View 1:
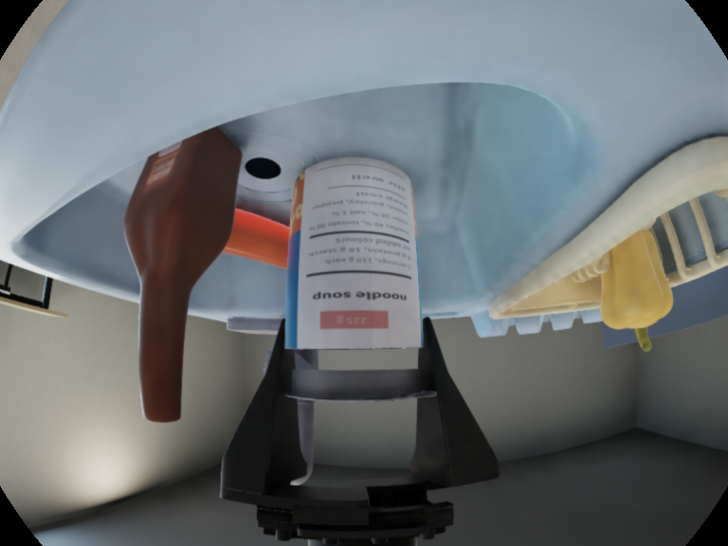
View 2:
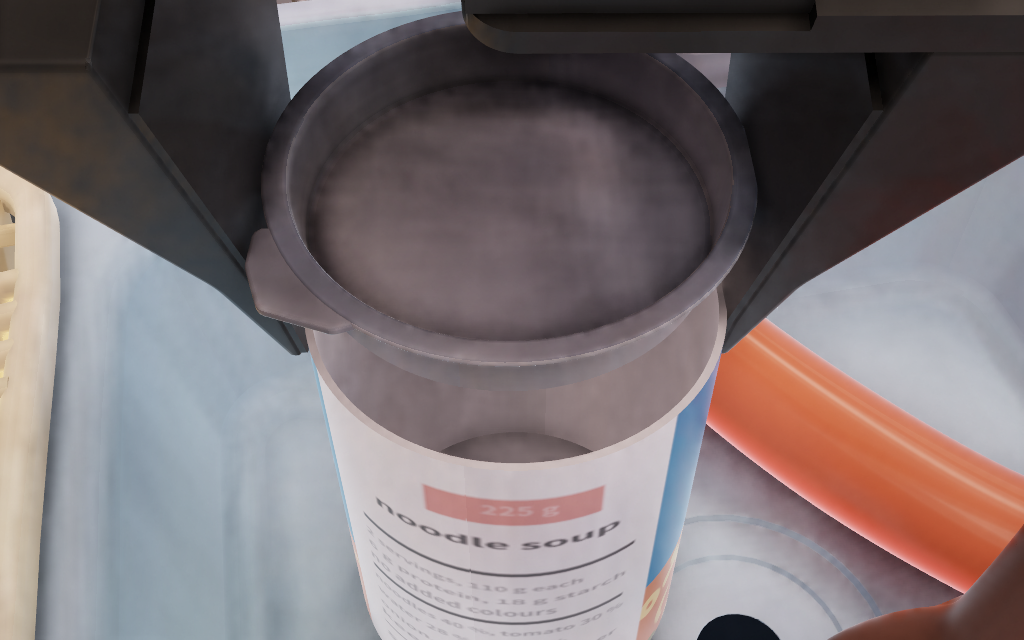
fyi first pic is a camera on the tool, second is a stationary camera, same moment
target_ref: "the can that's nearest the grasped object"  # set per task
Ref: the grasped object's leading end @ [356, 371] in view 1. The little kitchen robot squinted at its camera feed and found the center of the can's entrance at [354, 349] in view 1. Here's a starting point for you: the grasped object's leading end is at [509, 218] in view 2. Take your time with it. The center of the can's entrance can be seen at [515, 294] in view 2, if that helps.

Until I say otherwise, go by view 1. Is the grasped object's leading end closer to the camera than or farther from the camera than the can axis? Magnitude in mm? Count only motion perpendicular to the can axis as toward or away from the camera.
Farther, 5.1 mm
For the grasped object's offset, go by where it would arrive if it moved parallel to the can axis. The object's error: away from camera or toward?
Away from the camera.
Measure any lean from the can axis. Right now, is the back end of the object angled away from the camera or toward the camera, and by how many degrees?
Toward the camera, 5 degrees
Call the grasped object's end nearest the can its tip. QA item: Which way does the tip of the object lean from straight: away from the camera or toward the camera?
The tip leans 5° away from the camera.
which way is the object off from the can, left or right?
right
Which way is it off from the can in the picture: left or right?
Right
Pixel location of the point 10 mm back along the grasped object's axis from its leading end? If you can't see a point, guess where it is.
[356, 392]
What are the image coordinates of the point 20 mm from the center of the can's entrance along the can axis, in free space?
[354, 392]
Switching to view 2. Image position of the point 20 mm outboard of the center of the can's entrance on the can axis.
[515, 191]
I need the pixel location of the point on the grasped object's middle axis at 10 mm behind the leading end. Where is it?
[509, 169]
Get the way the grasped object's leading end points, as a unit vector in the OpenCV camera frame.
[0.00, 0.60, 0.80]
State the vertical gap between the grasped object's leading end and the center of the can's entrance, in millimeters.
10.4 mm
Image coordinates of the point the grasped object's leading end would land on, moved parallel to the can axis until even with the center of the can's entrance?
[510, 269]
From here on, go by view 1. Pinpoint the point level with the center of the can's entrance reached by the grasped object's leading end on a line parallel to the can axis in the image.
[355, 349]
